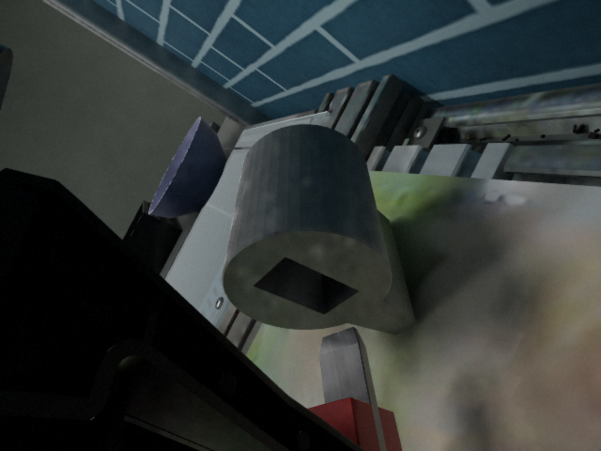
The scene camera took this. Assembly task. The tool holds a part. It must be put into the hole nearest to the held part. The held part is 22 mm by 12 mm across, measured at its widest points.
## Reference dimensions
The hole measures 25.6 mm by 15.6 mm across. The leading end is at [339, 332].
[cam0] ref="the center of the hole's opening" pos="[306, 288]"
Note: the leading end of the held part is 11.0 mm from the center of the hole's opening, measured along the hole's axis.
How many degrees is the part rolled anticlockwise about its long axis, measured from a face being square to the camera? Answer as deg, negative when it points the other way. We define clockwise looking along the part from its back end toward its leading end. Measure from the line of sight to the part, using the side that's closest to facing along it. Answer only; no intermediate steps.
27
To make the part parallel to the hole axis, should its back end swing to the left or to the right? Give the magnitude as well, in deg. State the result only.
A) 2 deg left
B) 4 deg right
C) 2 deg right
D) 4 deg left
D
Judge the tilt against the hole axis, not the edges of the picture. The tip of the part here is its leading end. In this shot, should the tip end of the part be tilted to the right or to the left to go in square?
It should be tilted to the right.
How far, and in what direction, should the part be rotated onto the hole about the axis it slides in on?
18 degrees counterclockwise
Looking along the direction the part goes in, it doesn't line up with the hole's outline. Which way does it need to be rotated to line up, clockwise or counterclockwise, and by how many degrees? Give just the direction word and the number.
counterclockwise 18
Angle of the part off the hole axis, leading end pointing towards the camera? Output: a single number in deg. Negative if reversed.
6
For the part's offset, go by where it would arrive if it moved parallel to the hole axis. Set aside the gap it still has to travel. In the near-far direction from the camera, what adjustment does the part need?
Move it nearer the camera.
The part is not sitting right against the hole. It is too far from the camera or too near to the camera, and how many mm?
Too far from the camera, by 5.5 mm.
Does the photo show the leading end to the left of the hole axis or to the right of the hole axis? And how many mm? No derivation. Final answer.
Right, 8.2 mm
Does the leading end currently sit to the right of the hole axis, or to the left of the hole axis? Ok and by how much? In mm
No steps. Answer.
Right, 8.2 mm
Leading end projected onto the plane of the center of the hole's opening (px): [336, 298]
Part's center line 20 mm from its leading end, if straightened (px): [346, 412]
